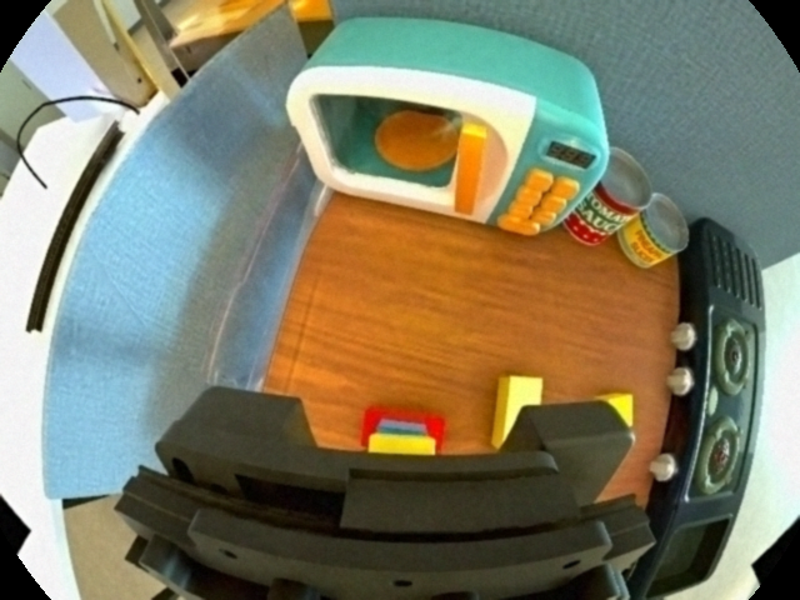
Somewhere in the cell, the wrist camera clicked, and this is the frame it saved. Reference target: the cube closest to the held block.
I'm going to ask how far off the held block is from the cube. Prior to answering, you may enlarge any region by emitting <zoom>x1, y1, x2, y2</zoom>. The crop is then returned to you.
<zoom>330, 400, 460, 530</zoom>
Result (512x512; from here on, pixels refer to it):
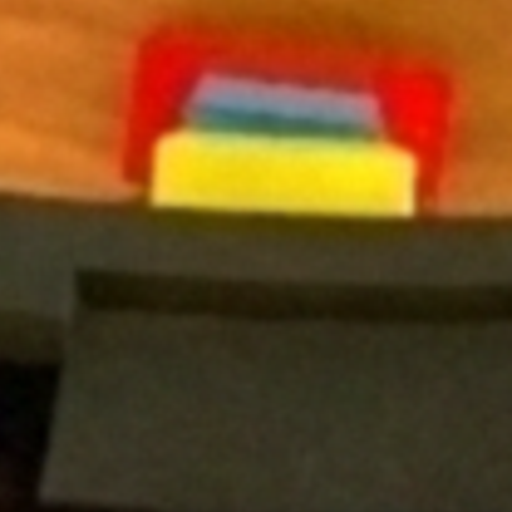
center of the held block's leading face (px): [276, 238]
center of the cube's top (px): [271, 210]
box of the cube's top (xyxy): [158, 101, 387, 313]
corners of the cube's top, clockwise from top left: [183, 101], [387, 128], [358, 313], [158, 287]
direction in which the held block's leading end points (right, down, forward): [-0.01, 0.38, 0.92]
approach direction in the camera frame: [0.02, 0.22, 0.98]

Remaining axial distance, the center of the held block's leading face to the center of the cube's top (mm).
Can't tell exactly from nearly end-on: about 0 to 13 mm. A look from the side would help.
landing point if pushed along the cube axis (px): [277, 222]
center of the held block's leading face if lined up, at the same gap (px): [270, 226]

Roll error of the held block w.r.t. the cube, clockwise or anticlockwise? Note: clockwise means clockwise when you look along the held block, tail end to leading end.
anticlockwise

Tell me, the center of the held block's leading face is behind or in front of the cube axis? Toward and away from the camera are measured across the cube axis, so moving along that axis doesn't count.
behind

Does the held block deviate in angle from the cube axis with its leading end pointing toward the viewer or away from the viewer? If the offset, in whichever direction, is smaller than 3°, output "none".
away

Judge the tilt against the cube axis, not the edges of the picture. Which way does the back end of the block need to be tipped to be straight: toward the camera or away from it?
The back end needs to be tipped away from the camera.
